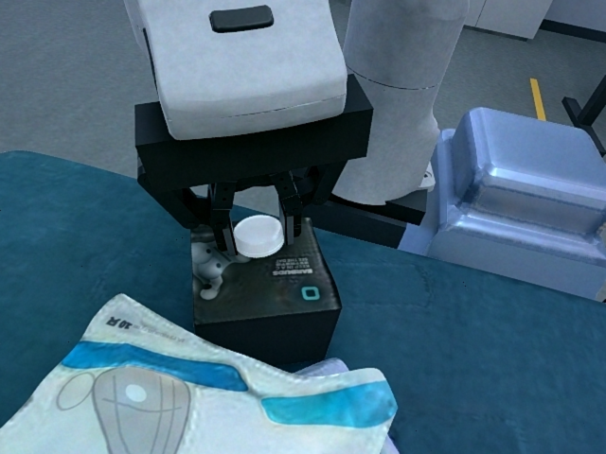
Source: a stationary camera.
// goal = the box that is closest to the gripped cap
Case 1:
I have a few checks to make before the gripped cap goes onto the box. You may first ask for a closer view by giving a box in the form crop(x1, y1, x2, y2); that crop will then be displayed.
crop(90, 100, 370, 380)
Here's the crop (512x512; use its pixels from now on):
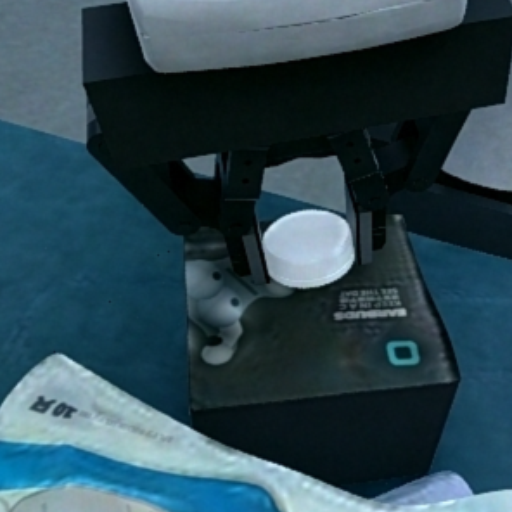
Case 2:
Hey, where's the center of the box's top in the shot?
(314, 297)
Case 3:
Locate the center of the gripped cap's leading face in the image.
(310, 258)
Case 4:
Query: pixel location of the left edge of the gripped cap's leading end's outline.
(265, 260)
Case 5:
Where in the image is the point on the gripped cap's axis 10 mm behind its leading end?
(307, 240)
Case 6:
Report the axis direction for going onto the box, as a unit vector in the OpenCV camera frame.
[-0.14, 0.70, 0.70]
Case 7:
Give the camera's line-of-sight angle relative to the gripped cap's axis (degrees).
51.4
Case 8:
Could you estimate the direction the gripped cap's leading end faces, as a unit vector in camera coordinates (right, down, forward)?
[0.06, 0.79, 0.61]
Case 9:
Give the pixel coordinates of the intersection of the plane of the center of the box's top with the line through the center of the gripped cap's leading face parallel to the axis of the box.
(308, 273)
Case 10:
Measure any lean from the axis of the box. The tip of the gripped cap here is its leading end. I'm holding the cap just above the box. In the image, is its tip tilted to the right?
Yes
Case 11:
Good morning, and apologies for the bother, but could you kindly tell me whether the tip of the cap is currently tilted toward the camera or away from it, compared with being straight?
Toward
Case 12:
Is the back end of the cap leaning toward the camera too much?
No
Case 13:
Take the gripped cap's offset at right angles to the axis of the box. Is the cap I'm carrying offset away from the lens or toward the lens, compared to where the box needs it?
It's offset away from the lens.
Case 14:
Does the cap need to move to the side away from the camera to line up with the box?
No
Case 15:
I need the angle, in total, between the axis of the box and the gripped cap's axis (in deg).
13.7
